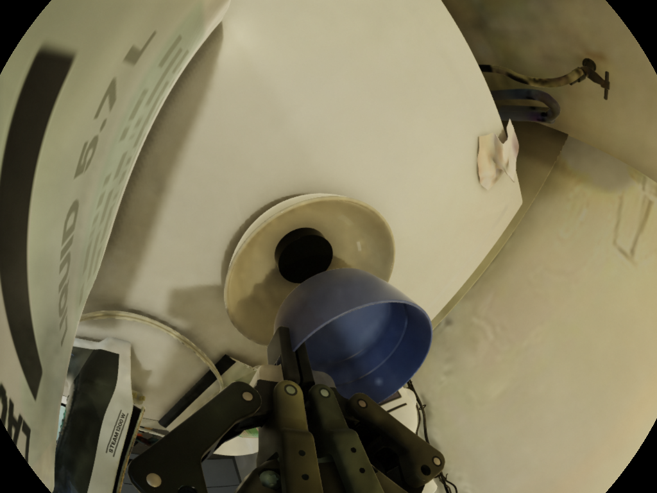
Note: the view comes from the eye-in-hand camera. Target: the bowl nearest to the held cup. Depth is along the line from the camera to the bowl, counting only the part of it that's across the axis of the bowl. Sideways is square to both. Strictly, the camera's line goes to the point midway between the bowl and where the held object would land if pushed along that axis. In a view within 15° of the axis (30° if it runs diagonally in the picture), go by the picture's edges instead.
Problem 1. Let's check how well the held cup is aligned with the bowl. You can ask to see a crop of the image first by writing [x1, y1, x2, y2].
[150, 140, 480, 470]
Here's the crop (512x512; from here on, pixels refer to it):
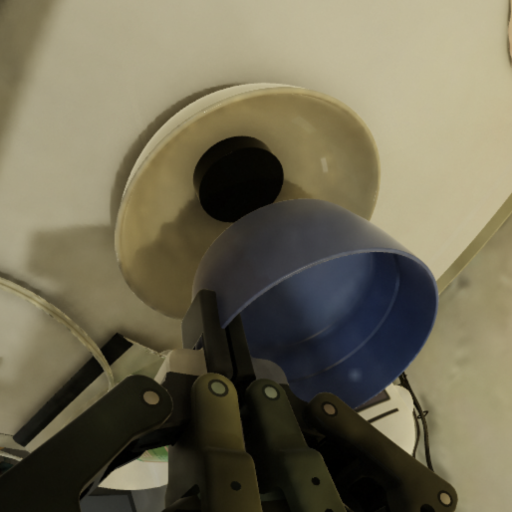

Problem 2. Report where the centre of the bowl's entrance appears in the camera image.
(261, 229)

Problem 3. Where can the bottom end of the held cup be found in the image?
(287, 282)

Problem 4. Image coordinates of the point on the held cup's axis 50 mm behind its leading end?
(330, 353)

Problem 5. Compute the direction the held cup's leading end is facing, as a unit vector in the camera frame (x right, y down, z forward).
[-0.33, -0.35, 0.88]

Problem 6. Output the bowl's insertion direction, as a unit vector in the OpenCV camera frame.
[-0.40, -0.51, 0.76]

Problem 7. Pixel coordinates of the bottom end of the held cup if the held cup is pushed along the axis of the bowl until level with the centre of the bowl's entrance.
(273, 258)

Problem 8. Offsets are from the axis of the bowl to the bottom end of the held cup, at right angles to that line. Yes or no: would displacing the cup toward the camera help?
Yes

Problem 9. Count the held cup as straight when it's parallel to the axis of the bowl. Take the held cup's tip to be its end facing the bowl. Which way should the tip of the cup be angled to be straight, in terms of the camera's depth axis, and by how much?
Toward the camera, 12°

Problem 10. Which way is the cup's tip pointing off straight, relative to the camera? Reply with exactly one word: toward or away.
away

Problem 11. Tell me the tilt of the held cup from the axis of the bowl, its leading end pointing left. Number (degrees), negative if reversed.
0

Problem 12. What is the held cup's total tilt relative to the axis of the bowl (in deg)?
12°
